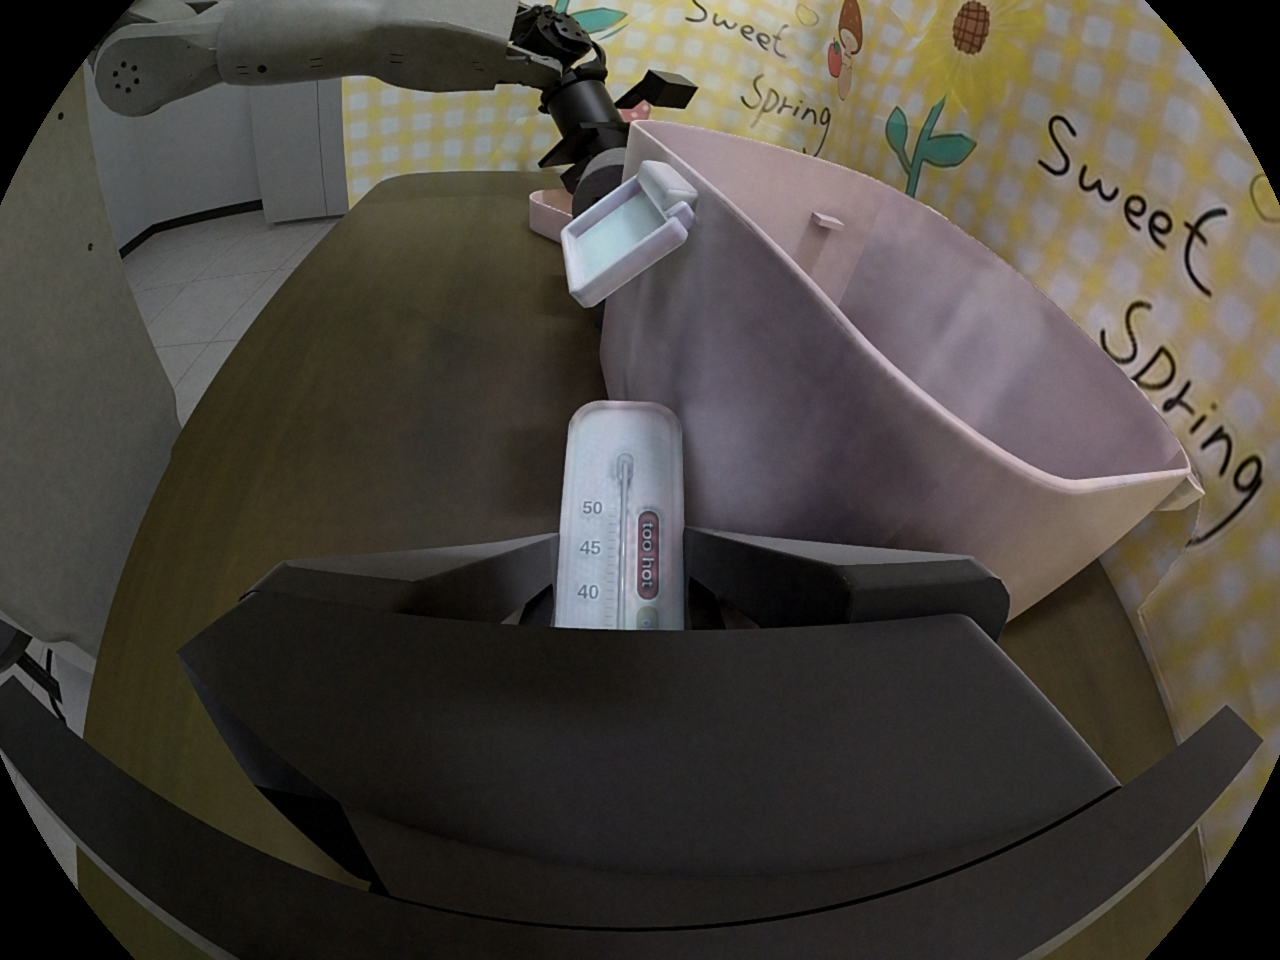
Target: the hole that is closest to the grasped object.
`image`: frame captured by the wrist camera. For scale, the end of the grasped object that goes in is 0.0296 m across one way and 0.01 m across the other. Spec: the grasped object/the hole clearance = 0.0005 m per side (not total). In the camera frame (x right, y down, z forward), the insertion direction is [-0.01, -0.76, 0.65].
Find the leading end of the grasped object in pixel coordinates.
(625, 409)
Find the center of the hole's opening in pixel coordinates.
(620, 209)
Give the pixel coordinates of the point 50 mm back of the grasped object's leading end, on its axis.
(620, 590)
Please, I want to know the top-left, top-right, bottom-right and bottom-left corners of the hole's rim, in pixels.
(592, 196), (650, 203), (646, 222), (590, 215)
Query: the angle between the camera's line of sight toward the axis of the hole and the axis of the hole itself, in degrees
17°
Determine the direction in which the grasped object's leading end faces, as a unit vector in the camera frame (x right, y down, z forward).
[0.01, -0.91, 0.42]
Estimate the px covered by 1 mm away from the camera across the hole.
1.7
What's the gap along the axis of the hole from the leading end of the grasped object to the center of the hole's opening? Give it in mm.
155.1 mm
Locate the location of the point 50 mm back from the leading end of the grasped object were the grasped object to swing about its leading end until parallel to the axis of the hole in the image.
(623, 568)
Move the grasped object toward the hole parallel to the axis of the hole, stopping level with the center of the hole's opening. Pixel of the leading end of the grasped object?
(630, 224)
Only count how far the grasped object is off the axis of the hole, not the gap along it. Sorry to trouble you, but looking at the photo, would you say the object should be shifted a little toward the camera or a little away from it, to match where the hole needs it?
toward
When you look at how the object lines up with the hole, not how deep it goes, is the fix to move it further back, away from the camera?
No
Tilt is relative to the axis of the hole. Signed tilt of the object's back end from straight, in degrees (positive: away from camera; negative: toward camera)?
+16°
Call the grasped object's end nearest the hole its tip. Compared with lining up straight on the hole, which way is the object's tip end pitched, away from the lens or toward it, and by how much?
Toward the lens, 16°
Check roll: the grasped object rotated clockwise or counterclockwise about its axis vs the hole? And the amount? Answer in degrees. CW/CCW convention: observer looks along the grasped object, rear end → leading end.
counterclockwise, 7°
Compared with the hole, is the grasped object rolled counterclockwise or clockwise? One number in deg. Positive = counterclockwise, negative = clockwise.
7
